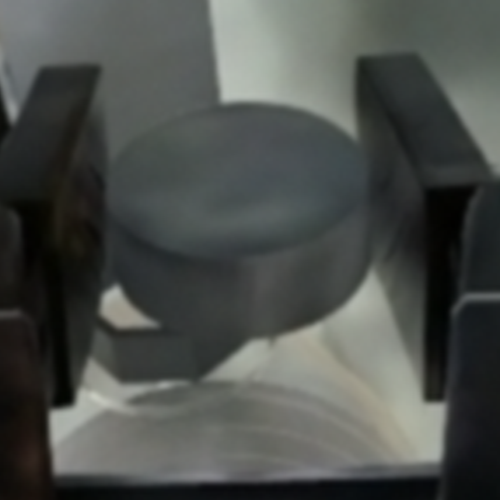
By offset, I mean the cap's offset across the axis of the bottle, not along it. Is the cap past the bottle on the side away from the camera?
No
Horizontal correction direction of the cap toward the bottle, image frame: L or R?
L
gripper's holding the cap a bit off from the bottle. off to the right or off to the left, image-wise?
to the right
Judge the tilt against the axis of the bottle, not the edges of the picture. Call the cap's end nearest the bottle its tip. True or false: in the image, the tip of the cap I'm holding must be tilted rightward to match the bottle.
True
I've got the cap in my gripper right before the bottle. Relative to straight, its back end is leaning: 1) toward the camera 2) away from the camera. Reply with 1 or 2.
2
